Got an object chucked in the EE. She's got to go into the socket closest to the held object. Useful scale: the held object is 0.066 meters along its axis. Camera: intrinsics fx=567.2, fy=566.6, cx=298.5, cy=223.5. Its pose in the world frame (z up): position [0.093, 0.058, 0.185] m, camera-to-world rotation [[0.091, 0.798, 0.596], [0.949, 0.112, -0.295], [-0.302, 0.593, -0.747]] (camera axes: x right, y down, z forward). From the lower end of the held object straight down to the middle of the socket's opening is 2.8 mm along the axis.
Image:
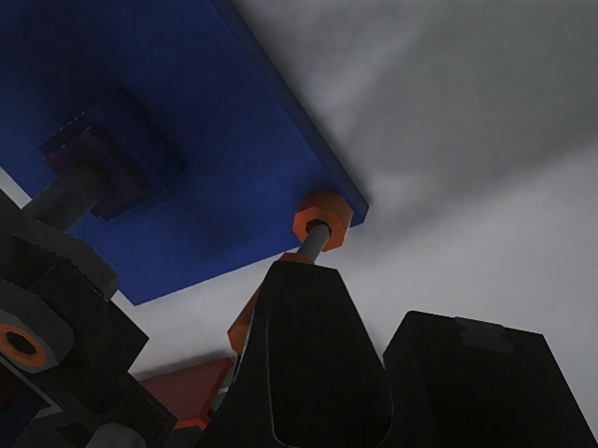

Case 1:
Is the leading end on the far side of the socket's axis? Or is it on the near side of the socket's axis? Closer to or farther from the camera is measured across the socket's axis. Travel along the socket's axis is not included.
Near side
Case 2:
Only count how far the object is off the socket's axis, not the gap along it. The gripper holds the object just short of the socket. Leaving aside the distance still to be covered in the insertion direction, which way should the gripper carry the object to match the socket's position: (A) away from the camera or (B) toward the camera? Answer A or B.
A
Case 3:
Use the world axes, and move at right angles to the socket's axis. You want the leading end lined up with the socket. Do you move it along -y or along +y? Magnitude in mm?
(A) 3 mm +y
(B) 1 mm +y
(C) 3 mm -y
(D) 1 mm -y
C
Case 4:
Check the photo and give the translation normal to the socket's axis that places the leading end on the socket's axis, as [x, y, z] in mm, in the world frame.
[3.4, -3.1, 0.0]
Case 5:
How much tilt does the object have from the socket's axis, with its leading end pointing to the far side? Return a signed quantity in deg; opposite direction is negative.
6
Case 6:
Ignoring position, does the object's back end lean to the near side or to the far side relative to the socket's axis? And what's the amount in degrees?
6° to the near side
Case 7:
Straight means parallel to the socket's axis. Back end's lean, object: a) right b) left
b
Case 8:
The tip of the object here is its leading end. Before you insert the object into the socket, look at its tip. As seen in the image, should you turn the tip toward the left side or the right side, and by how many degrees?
The left side, 5 degrees
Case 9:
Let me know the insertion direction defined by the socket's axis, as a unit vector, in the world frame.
[0.00, 0.00, -1.00]
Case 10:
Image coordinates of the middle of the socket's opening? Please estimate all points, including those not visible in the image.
(318, 230)
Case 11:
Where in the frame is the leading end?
(323, 228)
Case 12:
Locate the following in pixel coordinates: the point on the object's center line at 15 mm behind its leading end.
(310, 249)
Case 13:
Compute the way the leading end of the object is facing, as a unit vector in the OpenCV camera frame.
[0.34, -0.48, 0.81]
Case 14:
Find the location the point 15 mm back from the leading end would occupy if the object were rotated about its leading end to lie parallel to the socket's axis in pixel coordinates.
(312, 254)
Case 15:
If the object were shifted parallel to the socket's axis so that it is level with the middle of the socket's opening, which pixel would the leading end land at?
(325, 223)
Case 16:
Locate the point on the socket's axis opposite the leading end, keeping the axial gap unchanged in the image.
(316, 234)
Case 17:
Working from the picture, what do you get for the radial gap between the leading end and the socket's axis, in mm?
5
